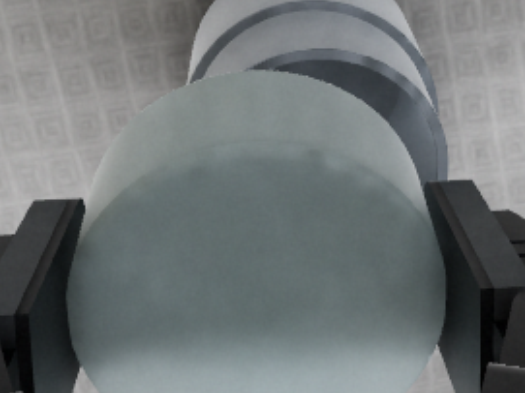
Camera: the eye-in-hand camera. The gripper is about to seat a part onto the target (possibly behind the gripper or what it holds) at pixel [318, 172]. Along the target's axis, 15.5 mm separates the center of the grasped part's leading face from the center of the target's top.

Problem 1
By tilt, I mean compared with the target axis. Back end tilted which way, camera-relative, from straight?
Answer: Away from the camera.
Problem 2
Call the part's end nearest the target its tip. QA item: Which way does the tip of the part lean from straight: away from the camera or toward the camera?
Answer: The tip leans 5° toward the camera.
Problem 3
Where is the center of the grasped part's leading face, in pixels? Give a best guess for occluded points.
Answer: (257,219)
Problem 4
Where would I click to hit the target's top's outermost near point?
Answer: (310,48)
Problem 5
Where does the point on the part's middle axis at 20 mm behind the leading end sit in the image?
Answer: (259,304)
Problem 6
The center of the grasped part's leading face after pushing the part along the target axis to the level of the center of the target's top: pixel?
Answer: (256,173)
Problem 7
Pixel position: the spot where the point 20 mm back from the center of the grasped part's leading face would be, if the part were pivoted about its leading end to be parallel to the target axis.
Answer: (257,293)
